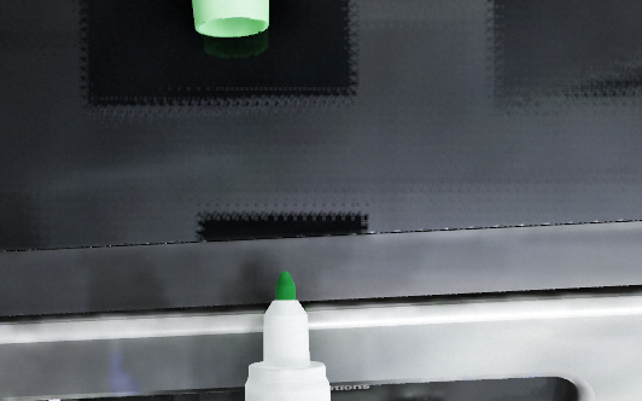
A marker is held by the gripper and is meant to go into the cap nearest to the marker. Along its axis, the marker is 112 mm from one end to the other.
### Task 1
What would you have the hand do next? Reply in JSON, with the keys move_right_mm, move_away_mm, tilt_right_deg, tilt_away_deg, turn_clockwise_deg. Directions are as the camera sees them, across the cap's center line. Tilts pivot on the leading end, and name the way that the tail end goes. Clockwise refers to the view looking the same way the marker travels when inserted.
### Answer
{"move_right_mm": -8.1, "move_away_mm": -1.5, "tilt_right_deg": 2, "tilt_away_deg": 10, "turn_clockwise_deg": 0}
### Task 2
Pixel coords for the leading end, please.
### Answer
[284, 271]
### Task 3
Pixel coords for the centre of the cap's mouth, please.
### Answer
[232, 27]
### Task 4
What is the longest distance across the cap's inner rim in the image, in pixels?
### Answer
66
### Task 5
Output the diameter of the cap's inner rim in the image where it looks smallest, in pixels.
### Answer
18
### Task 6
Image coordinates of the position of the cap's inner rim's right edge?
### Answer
[265, 25]
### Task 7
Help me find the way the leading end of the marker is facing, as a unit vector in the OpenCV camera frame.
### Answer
[-0.02, -0.98, 0.20]
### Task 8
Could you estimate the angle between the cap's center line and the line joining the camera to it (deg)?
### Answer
74
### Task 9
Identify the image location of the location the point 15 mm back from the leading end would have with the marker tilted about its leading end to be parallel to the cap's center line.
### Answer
[288, 341]
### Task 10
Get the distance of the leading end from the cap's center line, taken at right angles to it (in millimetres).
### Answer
8
